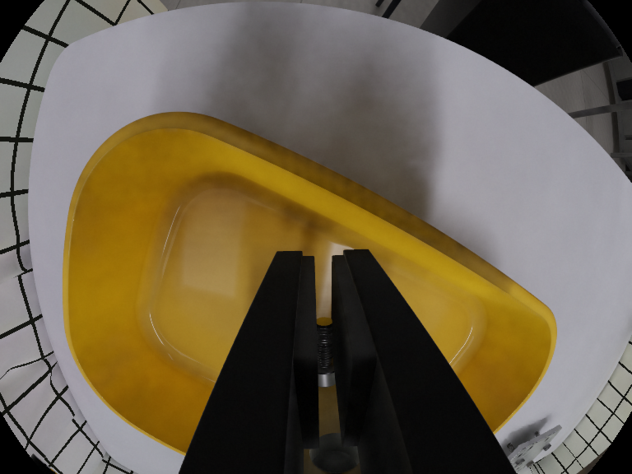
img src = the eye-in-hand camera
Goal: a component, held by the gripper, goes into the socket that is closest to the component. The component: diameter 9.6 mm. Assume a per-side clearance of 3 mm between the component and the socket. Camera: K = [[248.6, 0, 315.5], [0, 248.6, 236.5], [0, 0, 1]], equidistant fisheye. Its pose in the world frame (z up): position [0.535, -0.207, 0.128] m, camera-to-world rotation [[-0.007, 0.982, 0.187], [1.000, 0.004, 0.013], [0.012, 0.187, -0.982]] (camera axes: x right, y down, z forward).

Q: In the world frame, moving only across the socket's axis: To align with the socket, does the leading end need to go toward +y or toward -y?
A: +y

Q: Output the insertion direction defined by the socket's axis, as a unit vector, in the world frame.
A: [1.00, 0.00, 0.00]

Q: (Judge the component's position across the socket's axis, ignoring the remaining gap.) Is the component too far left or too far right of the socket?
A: left

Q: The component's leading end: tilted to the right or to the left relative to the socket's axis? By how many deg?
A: right, 1°

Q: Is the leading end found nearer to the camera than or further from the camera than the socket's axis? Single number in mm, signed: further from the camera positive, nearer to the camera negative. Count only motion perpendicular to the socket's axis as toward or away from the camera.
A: 16.9

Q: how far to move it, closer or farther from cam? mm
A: closer, 16.9 mm

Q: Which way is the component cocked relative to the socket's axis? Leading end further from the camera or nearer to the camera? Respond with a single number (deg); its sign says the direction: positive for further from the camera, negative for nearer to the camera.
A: 0

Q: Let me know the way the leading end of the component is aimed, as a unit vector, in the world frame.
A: [1.00, 0.03, 0.01]

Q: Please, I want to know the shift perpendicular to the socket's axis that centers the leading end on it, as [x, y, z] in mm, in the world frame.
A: [0.0, 3.3, 17.4]

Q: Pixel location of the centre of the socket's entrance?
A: (335, 452)

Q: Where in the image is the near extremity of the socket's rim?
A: (334, 473)

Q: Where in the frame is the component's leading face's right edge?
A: (340, 378)

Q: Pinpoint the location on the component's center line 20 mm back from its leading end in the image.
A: (324, 323)

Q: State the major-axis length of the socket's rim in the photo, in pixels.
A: 53 px

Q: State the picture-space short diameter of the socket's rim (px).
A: 40 px

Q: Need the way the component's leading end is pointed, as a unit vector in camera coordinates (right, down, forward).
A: [0.02, 0.98, 0.18]

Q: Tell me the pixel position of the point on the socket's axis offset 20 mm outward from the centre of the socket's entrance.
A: (340, 415)

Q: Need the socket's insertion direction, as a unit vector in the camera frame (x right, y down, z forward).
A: [-0.01, 0.98, 0.19]

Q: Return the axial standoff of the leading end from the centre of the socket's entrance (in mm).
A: 17.5 mm

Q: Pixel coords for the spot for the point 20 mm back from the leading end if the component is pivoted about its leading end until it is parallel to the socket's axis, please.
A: (325, 324)

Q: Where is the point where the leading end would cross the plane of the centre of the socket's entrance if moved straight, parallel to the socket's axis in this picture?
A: (322, 412)
